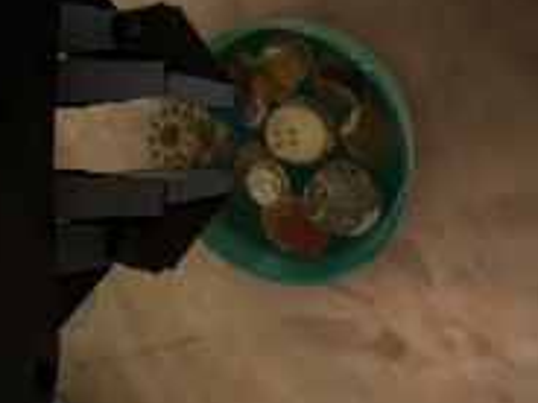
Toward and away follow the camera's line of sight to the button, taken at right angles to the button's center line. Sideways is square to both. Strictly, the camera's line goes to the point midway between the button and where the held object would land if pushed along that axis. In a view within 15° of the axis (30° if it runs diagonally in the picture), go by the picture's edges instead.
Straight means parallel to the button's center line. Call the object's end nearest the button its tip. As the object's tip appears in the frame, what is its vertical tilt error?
Tip tilted down
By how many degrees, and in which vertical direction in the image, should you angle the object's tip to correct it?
14.3° up
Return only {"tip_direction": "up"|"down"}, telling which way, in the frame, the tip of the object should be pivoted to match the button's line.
{"tip_direction": "up"}
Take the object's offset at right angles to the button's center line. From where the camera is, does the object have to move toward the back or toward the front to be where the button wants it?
back
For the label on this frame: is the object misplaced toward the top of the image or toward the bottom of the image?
Top
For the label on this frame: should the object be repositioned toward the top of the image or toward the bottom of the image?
Bottom
